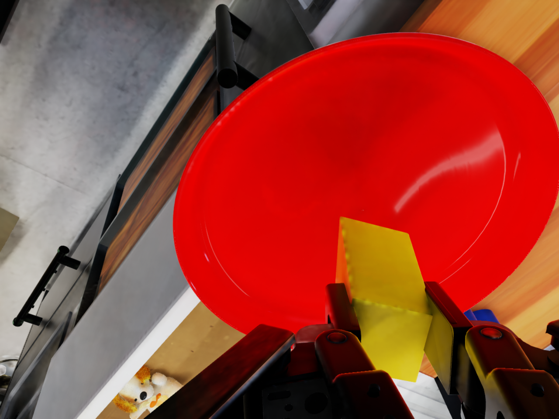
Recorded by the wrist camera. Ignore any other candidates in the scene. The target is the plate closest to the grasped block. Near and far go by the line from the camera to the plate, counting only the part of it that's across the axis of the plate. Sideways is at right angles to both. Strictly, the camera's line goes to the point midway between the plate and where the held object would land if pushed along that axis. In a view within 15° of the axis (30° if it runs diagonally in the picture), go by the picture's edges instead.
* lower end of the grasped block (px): (369, 260)
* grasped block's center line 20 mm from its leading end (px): (377, 298)
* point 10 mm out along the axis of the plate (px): (375, 245)
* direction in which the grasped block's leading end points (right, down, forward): [0.01, -0.62, 0.78]
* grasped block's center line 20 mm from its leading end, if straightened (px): (384, 297)
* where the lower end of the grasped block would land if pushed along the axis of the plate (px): (351, 215)
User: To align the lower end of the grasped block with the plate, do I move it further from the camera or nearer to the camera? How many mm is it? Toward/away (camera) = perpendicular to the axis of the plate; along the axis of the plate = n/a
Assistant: 13.7 mm further
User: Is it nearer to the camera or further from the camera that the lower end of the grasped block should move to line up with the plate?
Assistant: further
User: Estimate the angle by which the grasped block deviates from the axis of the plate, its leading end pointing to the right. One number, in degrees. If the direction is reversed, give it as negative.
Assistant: 7
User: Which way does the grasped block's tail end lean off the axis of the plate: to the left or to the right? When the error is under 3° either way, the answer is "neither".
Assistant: left
